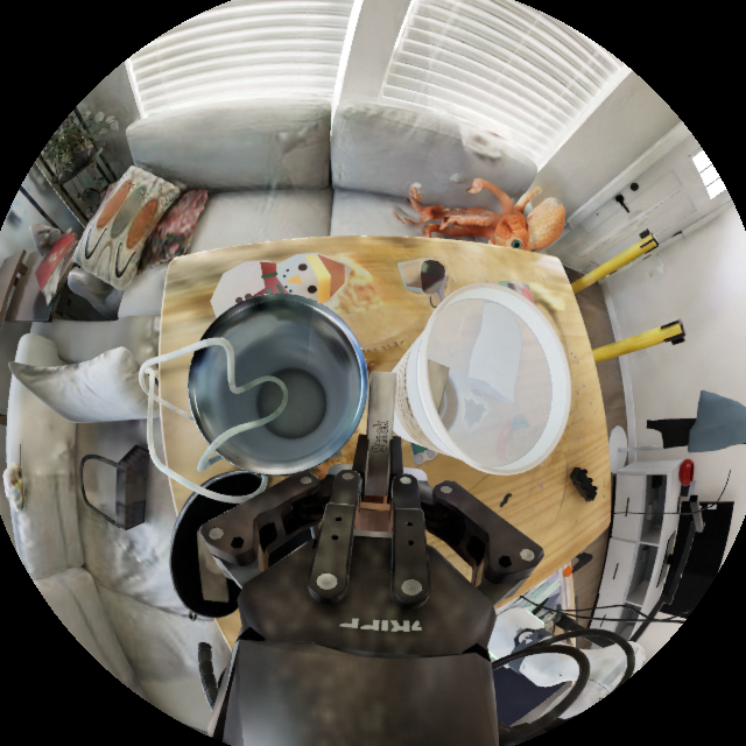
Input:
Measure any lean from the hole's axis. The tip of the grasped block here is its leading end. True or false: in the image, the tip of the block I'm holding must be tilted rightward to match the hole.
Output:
False
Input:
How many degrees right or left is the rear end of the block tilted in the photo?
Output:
2° left.
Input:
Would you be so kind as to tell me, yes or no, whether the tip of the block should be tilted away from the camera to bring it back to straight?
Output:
No
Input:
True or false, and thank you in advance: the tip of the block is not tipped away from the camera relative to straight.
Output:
False
